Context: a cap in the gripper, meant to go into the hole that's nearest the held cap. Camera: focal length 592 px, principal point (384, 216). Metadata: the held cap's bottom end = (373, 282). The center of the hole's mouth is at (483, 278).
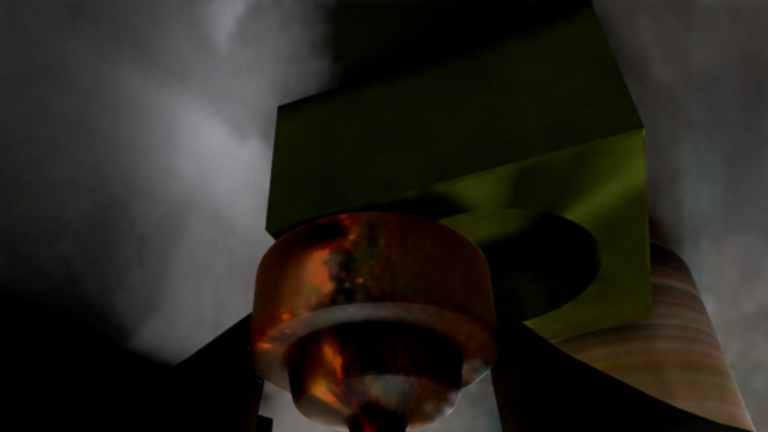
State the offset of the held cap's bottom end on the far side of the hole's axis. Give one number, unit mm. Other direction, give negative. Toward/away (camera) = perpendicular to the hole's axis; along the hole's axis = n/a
-6

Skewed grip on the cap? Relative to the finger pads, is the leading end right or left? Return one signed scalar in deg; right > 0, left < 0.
-1

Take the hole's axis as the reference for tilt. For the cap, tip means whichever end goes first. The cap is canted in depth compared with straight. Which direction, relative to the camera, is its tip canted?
Away from the camera

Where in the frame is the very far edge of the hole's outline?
(481, 329)

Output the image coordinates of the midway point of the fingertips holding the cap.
(375, 304)

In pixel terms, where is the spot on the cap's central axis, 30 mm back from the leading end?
(375, 400)

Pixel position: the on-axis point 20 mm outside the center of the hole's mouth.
(495, 352)

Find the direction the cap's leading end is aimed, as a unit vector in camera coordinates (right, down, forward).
[-0.03, -0.78, 0.62]

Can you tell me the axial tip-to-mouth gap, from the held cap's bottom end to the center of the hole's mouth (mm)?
2 mm

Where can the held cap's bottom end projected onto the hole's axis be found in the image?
(484, 284)

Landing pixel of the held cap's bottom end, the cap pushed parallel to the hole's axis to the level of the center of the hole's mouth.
(373, 276)

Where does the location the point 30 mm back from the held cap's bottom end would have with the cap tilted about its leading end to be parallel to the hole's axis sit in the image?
(377, 401)
